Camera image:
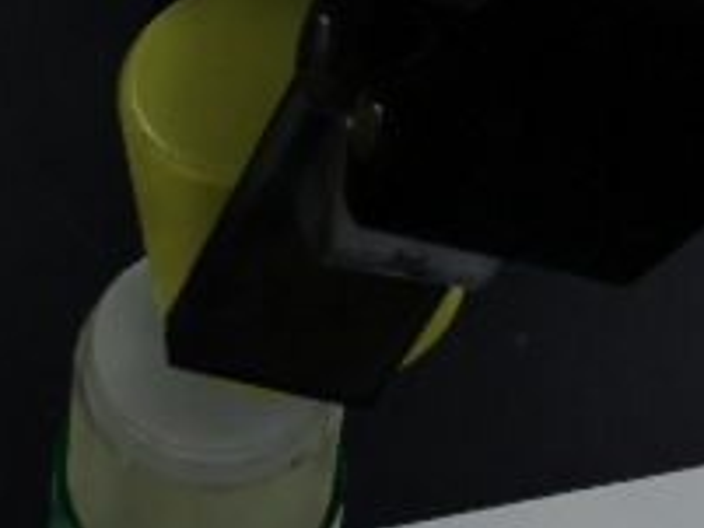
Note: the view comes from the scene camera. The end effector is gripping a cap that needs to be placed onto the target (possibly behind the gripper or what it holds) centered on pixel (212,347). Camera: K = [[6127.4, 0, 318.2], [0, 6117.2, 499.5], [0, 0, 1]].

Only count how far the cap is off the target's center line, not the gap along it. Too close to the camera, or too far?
Too far.
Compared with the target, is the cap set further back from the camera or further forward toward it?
Further back
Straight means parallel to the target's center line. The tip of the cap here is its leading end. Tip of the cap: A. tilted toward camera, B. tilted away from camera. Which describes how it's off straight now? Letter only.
A
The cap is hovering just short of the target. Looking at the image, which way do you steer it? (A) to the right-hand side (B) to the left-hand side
B
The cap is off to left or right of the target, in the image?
Right
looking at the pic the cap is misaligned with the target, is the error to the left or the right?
to the right
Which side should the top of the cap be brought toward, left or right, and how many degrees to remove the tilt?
Right, 12°
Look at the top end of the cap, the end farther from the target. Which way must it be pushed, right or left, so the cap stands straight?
Right
